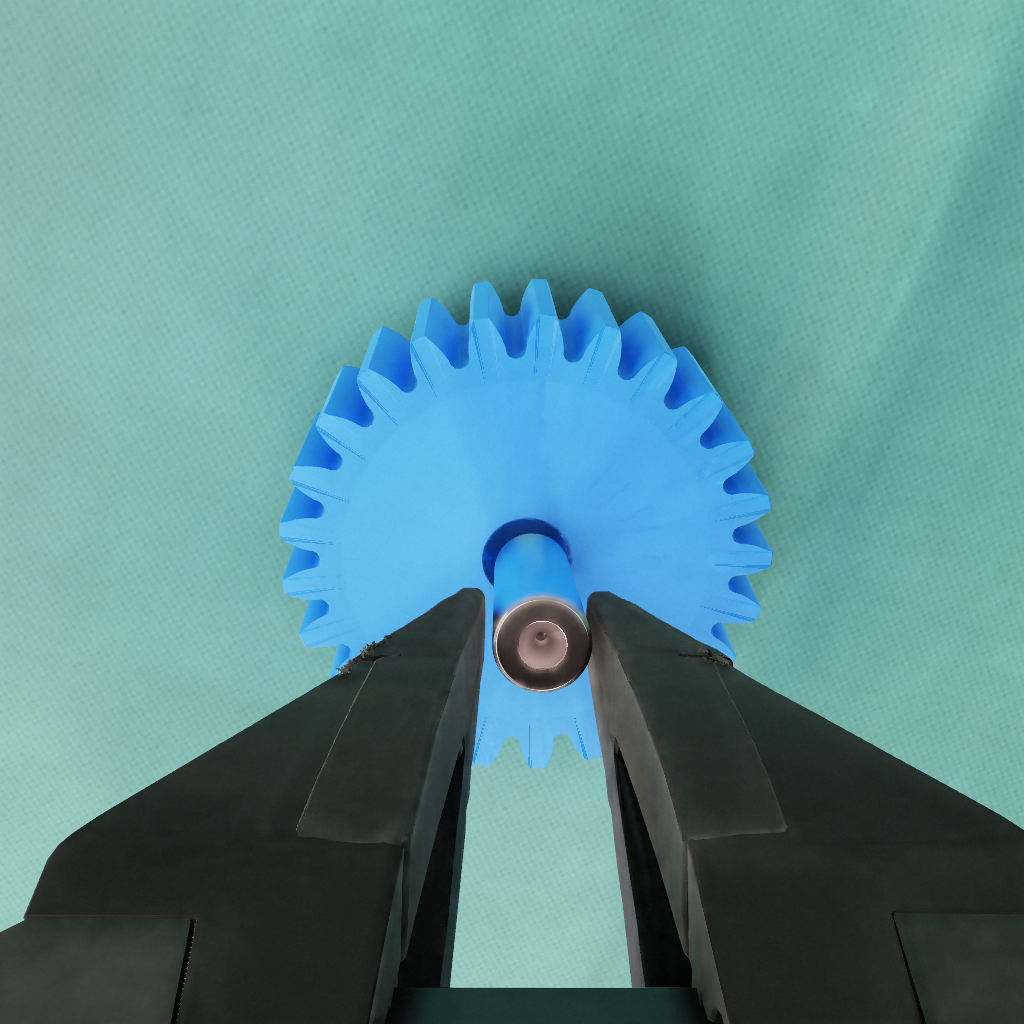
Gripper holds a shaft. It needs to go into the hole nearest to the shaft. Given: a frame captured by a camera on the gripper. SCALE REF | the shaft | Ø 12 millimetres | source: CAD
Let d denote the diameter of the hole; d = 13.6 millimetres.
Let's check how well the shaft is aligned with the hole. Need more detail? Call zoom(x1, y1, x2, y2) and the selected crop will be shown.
zoom(430, 440, 720, 730)
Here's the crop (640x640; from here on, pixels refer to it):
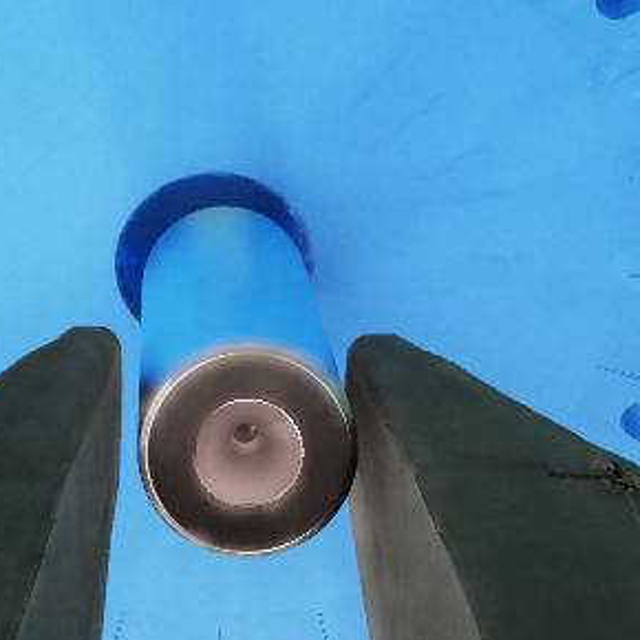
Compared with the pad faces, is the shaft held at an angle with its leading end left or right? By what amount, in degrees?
2 deg left
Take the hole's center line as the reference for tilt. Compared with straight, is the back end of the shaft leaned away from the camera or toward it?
Toward the camera
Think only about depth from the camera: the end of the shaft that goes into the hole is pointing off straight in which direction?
Away from the camera
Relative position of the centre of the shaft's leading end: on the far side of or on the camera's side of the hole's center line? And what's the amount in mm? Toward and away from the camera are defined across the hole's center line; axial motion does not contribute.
0.1 mm to the far side
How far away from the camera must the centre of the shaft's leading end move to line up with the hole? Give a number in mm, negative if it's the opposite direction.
-0.1
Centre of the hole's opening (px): (214, 263)
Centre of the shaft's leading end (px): (224, 286)
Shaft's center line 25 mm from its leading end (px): (234, 357)
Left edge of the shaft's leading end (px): (142, 294)
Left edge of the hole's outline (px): (122, 272)
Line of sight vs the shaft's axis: 10 deg
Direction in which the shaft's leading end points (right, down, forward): [-0.01, -0.13, 0.99]
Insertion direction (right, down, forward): [-0.02, -0.37, 0.93]
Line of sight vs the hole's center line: 24 deg
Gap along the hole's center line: 4.1 mm
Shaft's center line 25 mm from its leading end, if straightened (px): (239, 447)
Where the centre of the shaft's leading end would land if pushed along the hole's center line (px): (222, 264)
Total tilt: 14 deg
